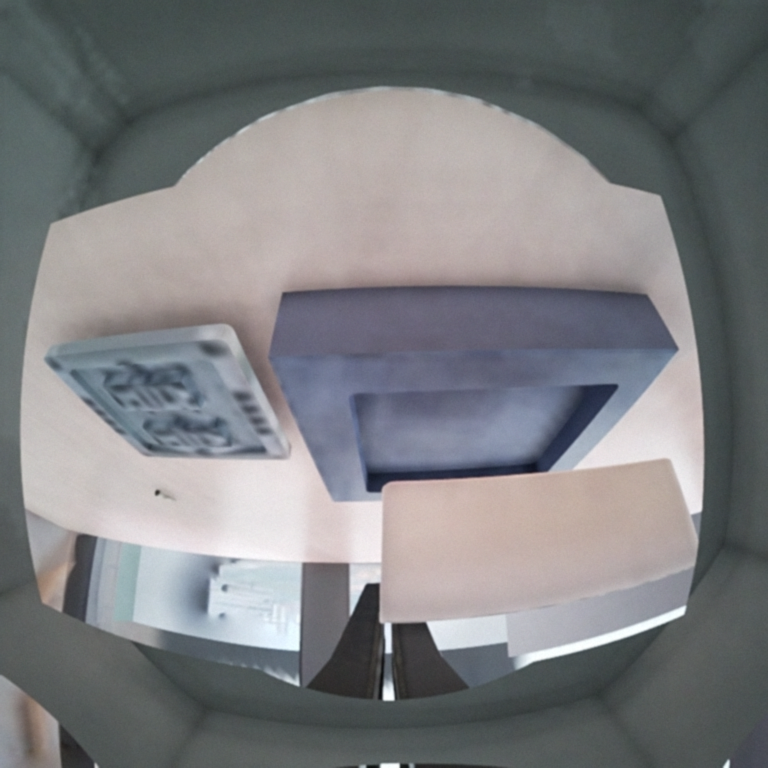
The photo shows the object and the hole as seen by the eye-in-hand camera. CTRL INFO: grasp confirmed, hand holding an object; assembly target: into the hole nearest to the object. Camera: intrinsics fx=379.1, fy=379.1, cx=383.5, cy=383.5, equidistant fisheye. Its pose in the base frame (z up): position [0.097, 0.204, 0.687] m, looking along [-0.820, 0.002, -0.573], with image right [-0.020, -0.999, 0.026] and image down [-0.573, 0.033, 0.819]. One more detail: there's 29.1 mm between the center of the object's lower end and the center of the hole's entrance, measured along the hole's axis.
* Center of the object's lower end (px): (507, 517)
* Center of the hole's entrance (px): (472, 451)
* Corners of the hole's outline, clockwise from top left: (347, 393), (621, 383), (538, 481), (366, 492)
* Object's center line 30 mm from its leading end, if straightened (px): (517, 602)
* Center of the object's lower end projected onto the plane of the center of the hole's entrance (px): (495, 443)
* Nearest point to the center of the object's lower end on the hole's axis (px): (482, 524)
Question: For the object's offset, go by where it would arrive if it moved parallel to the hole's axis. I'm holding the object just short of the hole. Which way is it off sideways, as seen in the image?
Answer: Right.
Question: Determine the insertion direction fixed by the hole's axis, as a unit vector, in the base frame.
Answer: [0.00, 0.00, -1.00]
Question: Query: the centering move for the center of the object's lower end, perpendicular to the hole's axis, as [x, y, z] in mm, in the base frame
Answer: [-6.8, 7.4, 0.0]
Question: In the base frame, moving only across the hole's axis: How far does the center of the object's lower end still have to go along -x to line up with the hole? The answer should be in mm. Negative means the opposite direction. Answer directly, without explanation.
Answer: 6.8
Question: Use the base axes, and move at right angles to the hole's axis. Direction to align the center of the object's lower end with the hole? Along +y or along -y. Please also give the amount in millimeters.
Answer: +y, 7.4 mm
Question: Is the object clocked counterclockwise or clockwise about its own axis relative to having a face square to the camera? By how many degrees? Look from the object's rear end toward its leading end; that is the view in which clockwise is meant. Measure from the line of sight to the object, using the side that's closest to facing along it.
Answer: Clockwise, 18°
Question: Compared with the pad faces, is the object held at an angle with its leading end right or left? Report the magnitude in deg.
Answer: 0°
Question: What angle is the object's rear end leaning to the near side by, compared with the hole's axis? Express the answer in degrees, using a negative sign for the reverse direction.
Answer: 1
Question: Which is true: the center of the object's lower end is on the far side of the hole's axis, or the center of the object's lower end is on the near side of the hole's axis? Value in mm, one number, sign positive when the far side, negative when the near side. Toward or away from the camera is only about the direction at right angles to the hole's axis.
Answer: -4.5
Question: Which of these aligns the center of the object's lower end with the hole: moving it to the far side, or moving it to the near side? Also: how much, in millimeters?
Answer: Far side, 4.5 mm
